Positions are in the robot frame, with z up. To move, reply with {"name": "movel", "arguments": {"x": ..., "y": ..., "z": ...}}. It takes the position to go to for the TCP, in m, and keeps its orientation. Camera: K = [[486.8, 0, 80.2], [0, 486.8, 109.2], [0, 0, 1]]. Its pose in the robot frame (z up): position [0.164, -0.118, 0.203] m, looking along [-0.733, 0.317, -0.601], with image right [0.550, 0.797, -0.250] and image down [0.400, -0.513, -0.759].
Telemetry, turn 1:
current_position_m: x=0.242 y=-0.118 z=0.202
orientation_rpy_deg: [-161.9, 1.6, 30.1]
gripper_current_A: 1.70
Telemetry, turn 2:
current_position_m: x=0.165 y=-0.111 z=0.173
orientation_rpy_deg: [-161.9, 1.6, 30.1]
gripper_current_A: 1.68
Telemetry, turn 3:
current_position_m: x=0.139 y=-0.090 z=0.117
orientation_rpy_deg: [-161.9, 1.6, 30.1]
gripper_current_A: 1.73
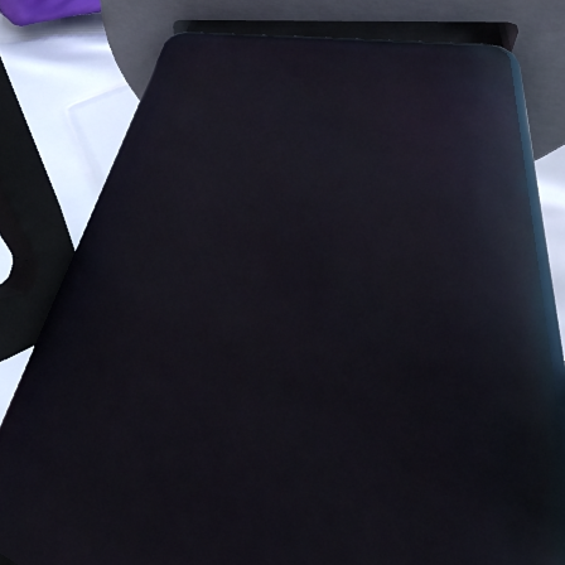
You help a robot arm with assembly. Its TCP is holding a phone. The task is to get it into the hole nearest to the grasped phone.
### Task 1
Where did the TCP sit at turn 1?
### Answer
x=0.242 y=-0.118 z=0.202
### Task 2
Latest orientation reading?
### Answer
[-161.9, 1.6, 30.1]
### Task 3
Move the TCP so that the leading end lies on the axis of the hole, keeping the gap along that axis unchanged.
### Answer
{"name": "movel", "arguments": {"x": 0.139, "y": -0.090, "z": 0.117}}
